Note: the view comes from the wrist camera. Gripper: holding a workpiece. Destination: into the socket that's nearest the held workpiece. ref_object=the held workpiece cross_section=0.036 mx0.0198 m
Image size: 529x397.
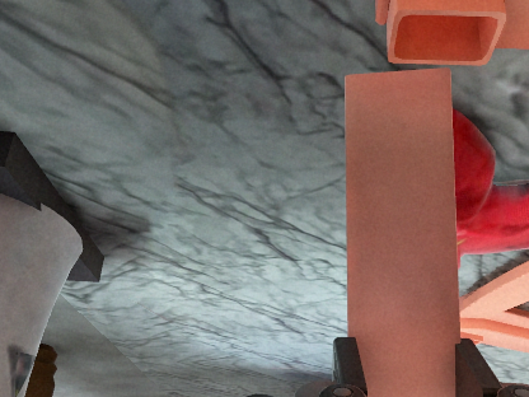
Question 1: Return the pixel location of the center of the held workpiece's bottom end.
(396, 86)
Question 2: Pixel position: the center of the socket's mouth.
(444, 38)
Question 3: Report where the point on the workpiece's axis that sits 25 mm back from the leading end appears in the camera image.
(397, 153)
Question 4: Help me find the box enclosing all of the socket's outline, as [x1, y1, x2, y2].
[394, 14, 497, 61]
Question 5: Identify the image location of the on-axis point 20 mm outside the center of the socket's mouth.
(447, 79)
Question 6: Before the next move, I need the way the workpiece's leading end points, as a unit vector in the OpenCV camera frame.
[0.00, -0.99, 0.12]
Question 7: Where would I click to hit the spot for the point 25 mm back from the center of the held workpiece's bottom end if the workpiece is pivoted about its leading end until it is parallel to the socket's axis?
(397, 143)
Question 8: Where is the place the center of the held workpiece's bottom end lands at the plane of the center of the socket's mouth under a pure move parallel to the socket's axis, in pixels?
(394, 33)
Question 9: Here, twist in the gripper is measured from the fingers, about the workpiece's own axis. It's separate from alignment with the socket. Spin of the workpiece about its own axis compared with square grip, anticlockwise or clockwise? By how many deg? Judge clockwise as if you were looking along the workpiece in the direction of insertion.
8° anticlockwise
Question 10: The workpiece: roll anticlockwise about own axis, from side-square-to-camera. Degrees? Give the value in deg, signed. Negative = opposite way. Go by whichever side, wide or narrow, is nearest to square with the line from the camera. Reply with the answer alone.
-3
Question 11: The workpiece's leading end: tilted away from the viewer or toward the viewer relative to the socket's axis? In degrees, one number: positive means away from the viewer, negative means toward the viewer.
-15
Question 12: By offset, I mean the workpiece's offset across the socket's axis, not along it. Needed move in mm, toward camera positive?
-6.4 mm
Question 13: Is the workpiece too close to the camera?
Yes.
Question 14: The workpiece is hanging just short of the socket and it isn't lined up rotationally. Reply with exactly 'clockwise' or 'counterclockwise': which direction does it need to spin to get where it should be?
clockwise
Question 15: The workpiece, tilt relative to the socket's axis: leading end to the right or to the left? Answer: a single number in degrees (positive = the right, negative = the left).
1
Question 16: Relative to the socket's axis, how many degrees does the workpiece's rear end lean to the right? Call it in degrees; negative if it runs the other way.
-1
